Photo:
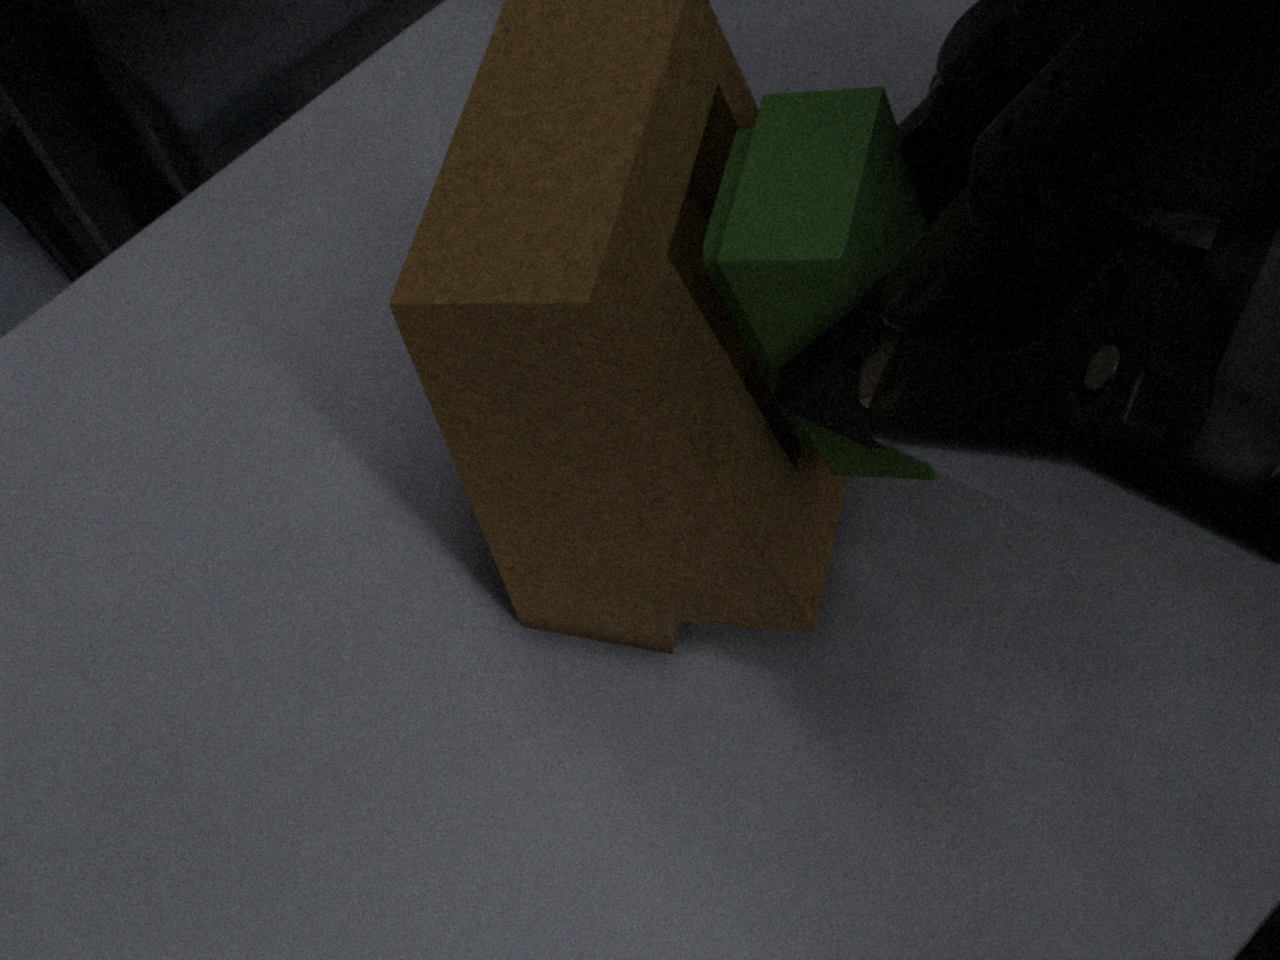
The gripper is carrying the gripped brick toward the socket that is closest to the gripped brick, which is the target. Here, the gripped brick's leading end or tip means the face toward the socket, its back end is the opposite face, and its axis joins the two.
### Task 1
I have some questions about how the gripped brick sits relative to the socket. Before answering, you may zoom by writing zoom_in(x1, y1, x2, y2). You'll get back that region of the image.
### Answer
zoom_in(340, 0, 1040, 700)
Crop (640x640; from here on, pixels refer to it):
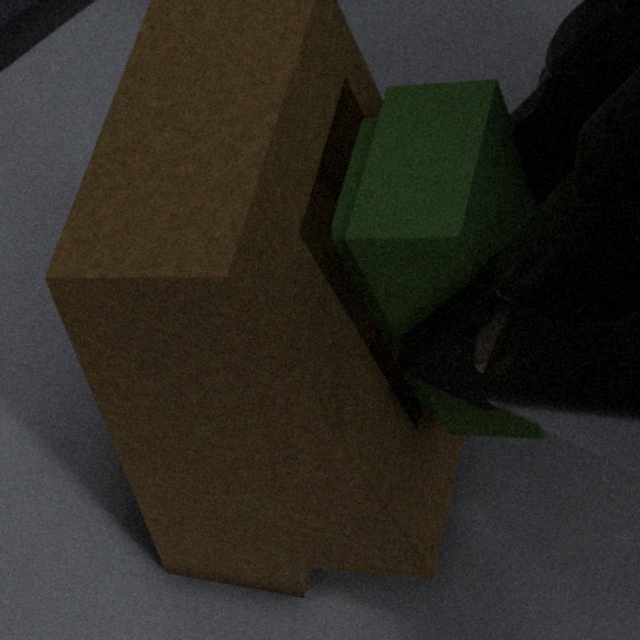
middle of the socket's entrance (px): (383, 266)
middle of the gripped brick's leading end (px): (396, 273)
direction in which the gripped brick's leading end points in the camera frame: [-0.90, -0.05, 0.44]
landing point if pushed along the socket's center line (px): (386, 273)
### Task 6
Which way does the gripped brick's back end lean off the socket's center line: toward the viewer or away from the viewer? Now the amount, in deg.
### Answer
0.4° away
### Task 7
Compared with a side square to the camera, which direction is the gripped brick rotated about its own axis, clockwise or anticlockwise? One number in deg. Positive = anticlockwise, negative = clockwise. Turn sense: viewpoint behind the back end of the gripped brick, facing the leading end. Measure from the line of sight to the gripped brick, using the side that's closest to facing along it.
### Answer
-35.4
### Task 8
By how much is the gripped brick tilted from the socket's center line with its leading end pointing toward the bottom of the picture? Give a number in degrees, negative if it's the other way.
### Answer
-0.3
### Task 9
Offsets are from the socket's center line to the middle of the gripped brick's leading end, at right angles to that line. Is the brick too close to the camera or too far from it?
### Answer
Too far
